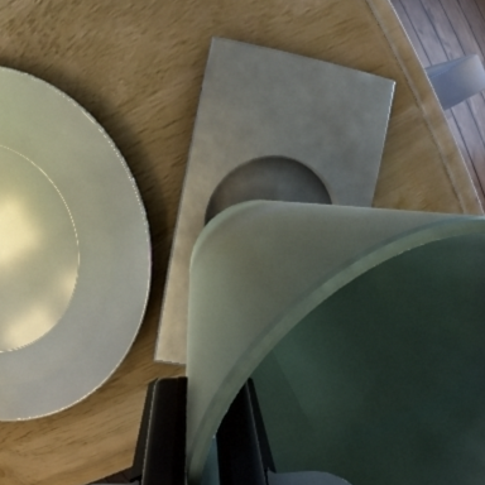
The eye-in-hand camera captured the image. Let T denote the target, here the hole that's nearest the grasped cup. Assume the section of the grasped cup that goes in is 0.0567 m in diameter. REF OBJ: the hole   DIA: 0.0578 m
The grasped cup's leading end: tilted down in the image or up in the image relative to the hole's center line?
Up
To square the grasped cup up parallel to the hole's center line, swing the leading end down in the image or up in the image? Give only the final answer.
Down
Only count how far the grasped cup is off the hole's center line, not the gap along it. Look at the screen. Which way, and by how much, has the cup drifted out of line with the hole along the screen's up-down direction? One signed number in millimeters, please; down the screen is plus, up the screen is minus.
+15.6 mm
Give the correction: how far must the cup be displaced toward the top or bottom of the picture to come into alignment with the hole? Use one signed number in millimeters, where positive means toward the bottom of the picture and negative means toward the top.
-15.6 mm
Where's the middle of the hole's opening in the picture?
(274, 225)
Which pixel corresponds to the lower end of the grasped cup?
(256, 265)
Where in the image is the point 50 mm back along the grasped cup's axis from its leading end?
(296, 310)
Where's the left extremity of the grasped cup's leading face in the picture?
(189, 269)
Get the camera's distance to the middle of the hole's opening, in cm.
19.7 cm
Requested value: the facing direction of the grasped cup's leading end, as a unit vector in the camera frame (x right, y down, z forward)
[-0.22, -0.16, 0.96]
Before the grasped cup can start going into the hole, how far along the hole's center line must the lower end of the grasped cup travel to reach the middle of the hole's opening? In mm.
Hard to tell from nearly end-on: roughly 0 to 21 mm. A side view would settle it.
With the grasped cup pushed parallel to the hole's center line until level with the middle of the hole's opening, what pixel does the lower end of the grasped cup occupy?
(254, 263)
